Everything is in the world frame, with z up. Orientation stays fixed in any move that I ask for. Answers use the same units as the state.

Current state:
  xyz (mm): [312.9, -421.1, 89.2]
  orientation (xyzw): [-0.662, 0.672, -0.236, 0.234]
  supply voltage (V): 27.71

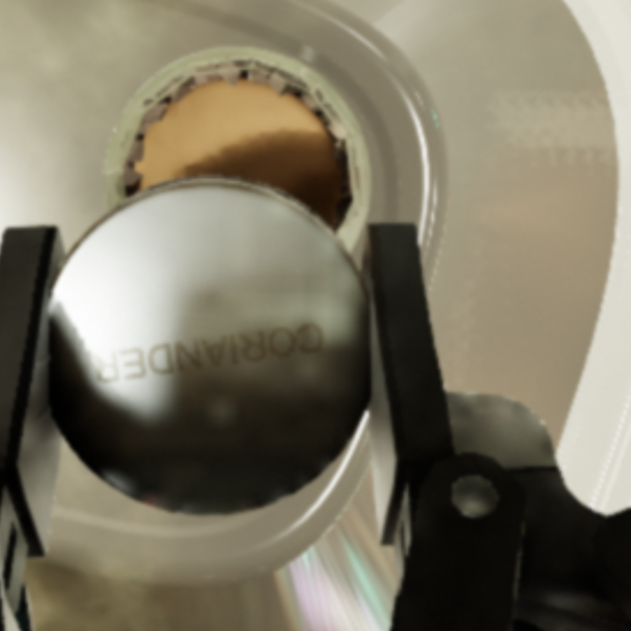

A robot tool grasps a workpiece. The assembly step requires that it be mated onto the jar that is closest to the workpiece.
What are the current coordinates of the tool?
[312.9, -421.1, 89.2]
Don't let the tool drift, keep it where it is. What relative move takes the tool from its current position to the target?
[0.0, 0.0, 0.0]
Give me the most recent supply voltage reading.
27.71 V
